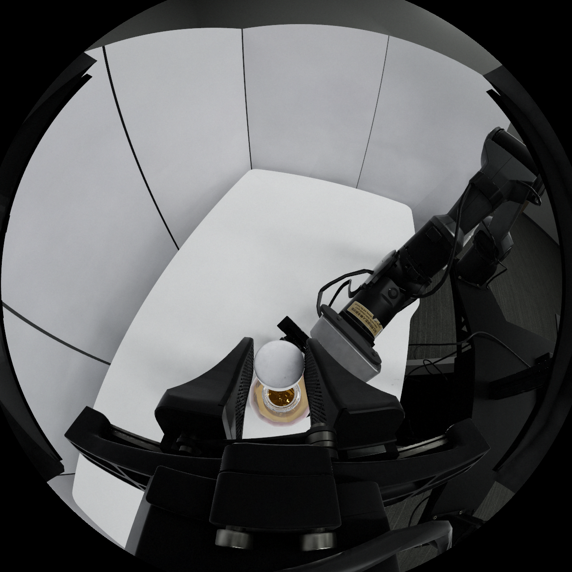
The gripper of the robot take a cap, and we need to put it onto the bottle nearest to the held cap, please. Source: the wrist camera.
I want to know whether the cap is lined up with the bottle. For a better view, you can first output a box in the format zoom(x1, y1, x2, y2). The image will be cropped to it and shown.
zoom(200, 310, 310, 420)
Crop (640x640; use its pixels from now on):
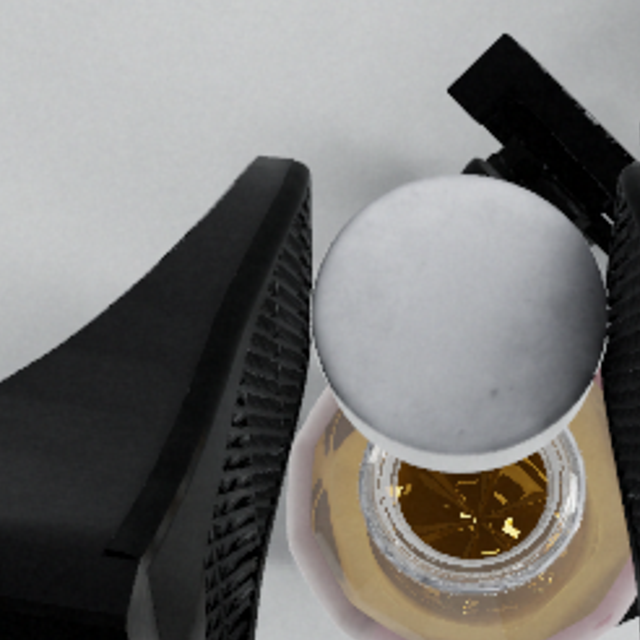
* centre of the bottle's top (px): [469, 482]
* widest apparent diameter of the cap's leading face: 277 px
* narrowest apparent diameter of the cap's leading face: 260 px
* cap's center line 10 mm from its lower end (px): [459, 314]
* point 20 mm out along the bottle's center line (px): [466, 472]
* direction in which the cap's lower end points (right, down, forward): [-0.02, 0.60, 0.80]
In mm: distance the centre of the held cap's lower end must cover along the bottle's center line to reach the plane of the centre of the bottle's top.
Hard to tell from nearly end-on: roughly 8 to 25 mm. A side view would help.
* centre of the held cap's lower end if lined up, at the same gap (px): [466, 472]
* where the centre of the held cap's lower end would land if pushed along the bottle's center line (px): [463, 366]
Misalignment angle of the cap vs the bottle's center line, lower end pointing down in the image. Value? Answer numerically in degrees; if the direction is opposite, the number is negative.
5
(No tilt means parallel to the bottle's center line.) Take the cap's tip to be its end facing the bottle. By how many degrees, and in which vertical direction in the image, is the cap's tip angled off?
5° down
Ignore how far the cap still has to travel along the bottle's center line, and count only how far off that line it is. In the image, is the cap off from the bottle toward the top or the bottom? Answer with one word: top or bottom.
top
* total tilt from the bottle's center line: 5°
